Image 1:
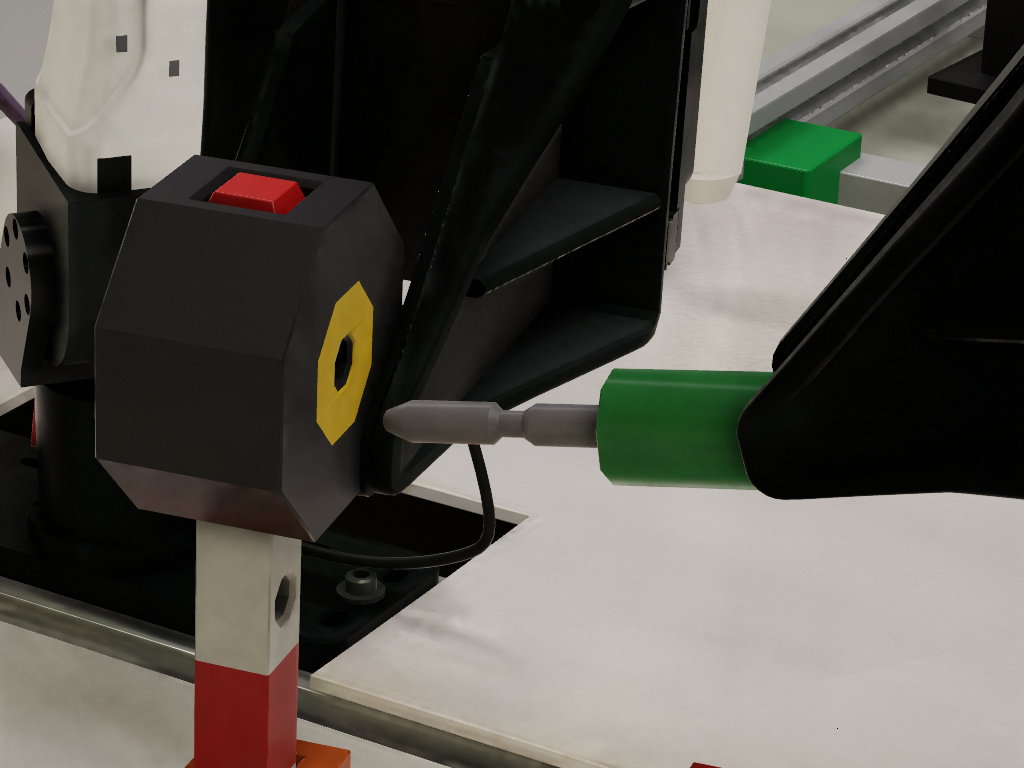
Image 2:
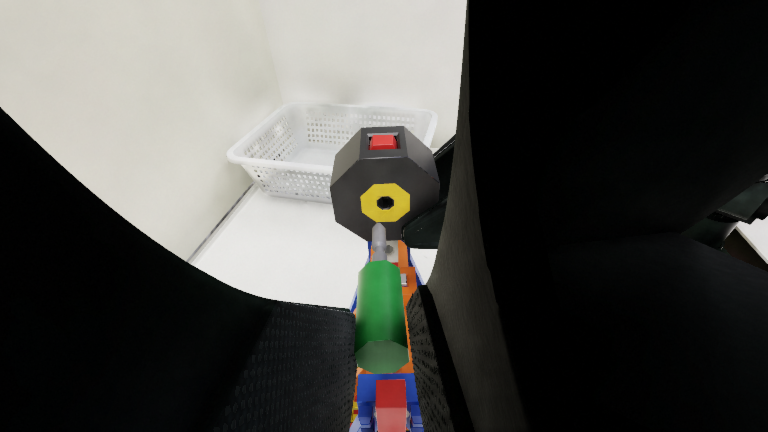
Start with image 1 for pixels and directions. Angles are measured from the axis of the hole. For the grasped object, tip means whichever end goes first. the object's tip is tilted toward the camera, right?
no
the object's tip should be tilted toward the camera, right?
yes
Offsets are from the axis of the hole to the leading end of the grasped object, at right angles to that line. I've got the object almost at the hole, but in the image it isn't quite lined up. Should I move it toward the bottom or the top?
top
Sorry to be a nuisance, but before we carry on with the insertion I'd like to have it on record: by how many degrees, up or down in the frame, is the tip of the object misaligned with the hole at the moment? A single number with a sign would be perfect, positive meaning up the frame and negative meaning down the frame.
-8°
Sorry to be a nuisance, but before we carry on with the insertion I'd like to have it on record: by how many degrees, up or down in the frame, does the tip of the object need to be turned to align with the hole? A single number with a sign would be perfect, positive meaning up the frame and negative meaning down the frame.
+8°
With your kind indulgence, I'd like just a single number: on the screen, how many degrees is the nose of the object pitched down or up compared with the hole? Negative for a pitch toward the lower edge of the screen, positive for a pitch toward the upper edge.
-8°
